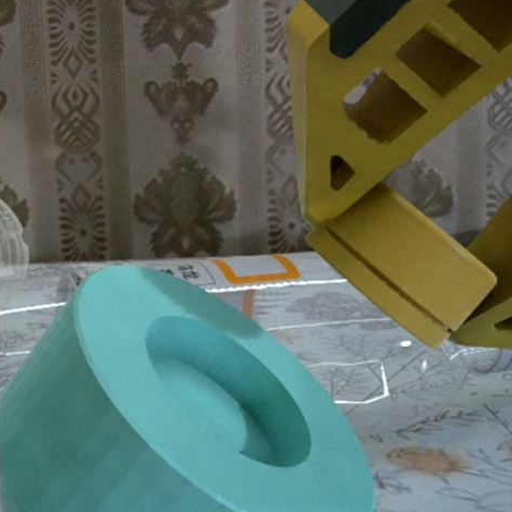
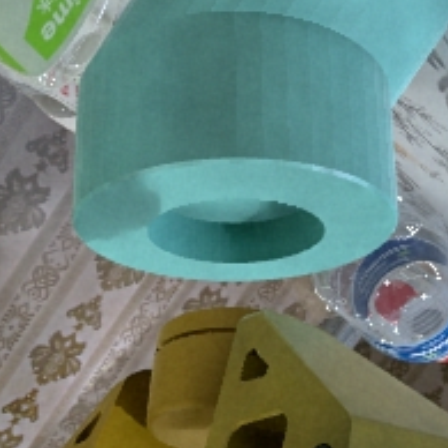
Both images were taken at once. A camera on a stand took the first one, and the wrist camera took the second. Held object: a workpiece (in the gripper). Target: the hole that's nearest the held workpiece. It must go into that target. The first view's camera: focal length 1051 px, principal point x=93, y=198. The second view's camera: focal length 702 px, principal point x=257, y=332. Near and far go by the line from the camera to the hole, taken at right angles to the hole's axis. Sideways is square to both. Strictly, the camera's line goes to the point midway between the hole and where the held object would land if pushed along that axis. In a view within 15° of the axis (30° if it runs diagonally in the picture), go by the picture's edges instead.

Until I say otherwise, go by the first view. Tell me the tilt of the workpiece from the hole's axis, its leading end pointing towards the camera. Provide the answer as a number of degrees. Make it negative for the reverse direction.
14

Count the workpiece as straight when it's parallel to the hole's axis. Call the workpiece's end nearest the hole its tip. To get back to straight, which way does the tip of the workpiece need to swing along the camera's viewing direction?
Away from the camera

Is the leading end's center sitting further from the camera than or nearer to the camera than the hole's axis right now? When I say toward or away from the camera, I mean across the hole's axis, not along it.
Further

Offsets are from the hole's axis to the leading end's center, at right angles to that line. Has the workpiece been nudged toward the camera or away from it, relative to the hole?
Away from it

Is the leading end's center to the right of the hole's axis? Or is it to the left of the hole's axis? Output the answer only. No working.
Right

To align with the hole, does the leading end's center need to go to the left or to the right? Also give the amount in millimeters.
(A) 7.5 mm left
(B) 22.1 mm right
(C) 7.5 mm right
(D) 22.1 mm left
A

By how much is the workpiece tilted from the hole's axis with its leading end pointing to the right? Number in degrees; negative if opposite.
-1

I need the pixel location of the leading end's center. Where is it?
x=368, y=292

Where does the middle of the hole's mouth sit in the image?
x=229, y=387

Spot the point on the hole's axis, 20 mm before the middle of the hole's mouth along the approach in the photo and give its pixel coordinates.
x=297, y=306

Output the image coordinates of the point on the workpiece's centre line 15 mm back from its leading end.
x=426, y=228

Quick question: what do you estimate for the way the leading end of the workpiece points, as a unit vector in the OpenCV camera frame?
[-0.63, 0.76, 0.16]

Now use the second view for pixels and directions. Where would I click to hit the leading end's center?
x=243, y=346

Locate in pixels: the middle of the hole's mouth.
x=236, y=234

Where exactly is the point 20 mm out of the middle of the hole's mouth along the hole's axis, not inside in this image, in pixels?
x=237, y=332

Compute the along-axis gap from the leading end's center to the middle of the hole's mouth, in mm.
25.9 mm

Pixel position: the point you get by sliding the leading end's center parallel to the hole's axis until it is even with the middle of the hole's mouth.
x=241, y=205

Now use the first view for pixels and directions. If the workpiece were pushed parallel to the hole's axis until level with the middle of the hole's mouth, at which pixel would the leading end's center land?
x=280, y=392
